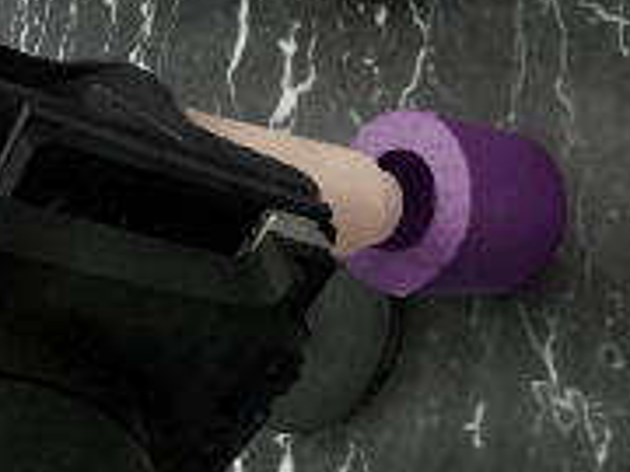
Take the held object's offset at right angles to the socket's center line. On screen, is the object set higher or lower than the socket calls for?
lower
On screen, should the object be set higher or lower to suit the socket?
higher
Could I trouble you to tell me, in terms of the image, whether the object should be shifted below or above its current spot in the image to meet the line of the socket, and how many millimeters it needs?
Above, 3 mm
